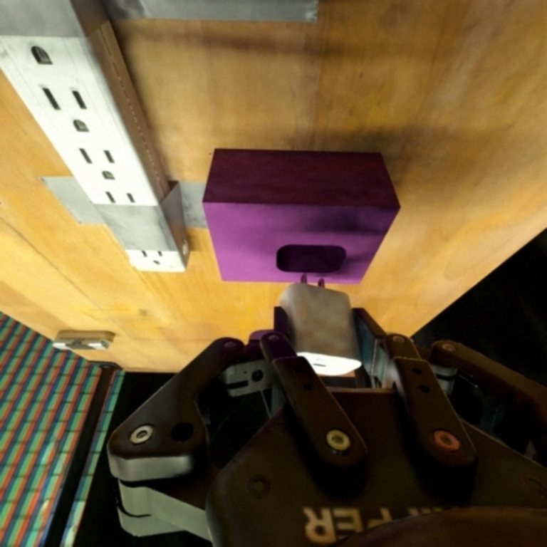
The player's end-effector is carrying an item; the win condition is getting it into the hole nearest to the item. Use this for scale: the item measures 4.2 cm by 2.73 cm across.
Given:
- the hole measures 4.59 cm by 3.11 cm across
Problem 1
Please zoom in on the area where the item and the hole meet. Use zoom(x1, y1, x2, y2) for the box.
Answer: zoom(200, 180, 410, 390)
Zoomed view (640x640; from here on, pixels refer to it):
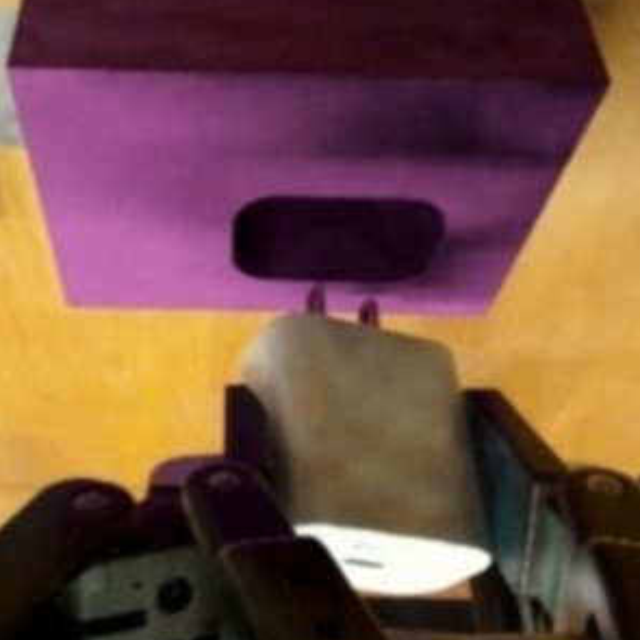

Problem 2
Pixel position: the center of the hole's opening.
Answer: (335, 242)

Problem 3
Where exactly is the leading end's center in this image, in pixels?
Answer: (340, 296)

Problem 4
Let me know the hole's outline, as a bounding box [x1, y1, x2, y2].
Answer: [231, 195, 445, 283]

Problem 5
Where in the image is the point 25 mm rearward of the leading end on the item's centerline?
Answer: (349, 398)

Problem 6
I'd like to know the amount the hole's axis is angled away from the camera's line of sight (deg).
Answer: 53

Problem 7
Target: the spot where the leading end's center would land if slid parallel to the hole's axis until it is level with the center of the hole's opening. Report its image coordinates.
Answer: (337, 250)

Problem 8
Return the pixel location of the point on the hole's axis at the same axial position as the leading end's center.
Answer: (338, 288)

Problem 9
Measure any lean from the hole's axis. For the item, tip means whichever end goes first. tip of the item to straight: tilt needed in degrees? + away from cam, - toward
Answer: -2°

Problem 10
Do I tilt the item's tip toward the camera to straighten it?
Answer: Yes.

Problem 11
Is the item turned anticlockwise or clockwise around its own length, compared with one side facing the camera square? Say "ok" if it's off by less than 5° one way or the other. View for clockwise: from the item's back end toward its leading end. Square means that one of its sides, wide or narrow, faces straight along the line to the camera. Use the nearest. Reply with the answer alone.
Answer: clockwise

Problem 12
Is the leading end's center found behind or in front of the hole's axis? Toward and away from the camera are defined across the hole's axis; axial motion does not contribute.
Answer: behind

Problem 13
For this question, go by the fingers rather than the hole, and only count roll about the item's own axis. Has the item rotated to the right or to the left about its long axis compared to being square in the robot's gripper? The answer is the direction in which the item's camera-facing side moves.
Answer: right

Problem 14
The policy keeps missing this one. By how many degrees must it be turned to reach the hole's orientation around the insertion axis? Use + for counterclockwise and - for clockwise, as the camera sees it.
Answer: 20°

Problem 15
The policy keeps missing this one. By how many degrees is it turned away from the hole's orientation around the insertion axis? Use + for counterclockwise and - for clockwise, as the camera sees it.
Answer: -20°

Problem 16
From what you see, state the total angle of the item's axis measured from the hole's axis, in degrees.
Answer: 2
